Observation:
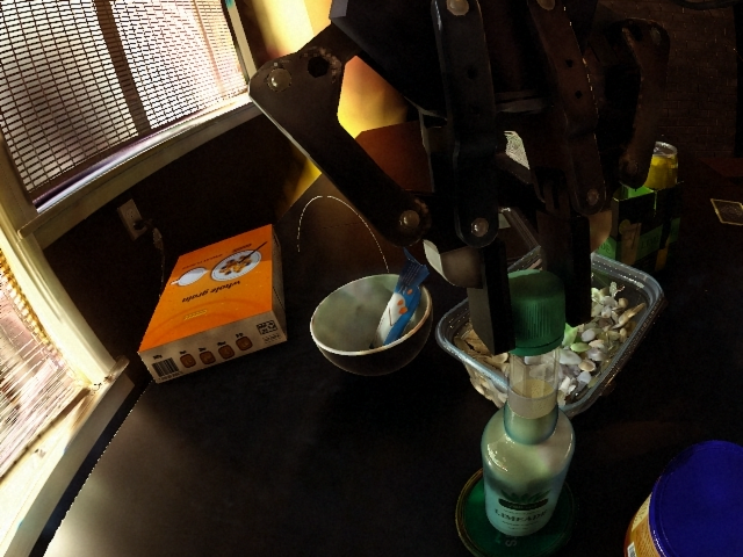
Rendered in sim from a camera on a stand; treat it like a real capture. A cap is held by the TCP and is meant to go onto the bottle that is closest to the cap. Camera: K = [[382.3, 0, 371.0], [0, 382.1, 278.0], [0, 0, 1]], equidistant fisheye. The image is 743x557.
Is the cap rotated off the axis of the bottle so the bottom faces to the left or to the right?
Right
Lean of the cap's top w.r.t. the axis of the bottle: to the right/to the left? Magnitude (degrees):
3 degrees left
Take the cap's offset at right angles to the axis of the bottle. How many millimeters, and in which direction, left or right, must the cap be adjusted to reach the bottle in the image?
2 mm, right
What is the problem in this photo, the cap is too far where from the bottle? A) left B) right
A
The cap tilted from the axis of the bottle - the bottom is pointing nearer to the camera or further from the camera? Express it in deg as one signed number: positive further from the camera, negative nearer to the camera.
-10
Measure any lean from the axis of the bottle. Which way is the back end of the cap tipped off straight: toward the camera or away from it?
The back end is tipped away from the camera.
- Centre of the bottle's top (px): (534, 349)
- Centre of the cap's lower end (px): (530, 335)
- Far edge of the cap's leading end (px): (531, 317)
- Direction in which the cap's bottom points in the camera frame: [0.24, 0.90, 0.37]
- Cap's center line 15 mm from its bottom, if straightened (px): (530, 303)
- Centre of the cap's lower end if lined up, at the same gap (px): (535, 334)
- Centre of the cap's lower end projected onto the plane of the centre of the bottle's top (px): (530, 350)
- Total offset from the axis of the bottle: 2 mm
